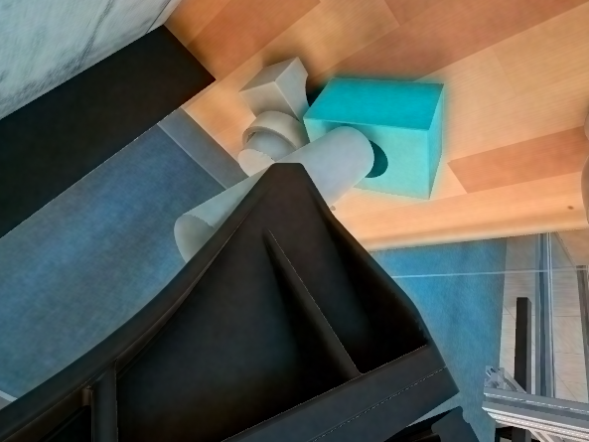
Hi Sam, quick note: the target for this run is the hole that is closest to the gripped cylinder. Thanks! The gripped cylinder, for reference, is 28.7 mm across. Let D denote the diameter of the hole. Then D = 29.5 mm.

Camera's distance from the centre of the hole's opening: 18.5 cm
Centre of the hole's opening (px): [361, 158]
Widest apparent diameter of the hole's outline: 55 px
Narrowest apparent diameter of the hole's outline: 37 px
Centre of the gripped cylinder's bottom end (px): [349, 152]

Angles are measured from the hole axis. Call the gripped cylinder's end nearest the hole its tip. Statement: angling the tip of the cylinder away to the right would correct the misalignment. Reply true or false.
false

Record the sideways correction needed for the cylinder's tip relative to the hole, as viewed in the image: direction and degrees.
Left, 16°
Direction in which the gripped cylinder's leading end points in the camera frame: [0.48, -0.38, 0.79]
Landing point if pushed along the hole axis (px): [352, 146]
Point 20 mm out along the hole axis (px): [348, 185]

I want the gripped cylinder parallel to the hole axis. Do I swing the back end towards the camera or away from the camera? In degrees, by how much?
14 degrees away

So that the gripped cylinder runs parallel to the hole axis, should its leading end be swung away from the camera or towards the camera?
Towards

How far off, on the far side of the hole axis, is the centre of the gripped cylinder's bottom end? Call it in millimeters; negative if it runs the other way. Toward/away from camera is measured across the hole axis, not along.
-5.0

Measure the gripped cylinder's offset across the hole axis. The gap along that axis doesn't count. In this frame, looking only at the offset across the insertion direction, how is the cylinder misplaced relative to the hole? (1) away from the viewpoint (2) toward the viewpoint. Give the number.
2
